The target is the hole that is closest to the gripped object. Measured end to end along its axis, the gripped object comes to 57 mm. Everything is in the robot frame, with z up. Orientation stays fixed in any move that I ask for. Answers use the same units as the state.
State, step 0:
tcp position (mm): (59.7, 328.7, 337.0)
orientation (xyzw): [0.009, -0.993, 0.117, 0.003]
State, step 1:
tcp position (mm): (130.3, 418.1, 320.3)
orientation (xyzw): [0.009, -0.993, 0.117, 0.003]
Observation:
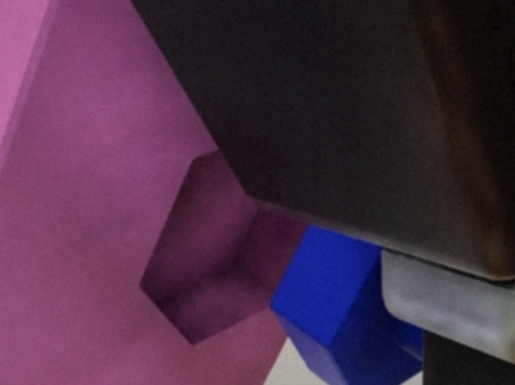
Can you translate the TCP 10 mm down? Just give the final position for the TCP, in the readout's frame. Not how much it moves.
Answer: (130.3, 418.1, 310.3)
